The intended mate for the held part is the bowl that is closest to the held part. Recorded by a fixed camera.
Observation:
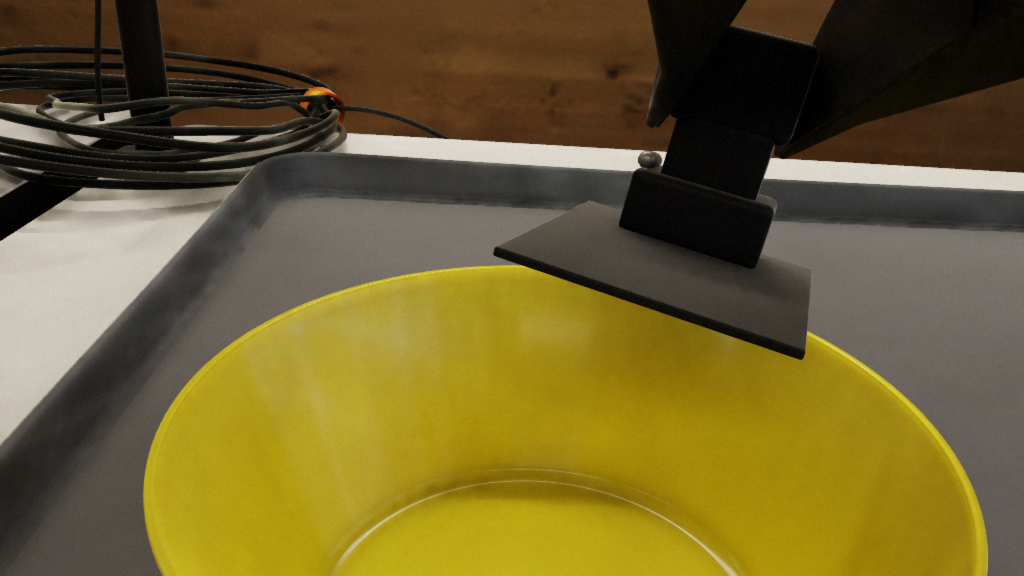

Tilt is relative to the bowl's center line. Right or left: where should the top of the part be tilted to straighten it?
left
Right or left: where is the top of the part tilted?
right
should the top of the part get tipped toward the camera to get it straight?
yes
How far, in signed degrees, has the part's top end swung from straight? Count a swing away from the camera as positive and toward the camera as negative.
+8°
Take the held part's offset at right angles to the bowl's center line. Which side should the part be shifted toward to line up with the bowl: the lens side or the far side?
the lens side
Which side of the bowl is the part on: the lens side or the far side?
the far side
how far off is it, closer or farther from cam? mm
farther, 12.5 mm
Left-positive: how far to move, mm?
20.8 mm
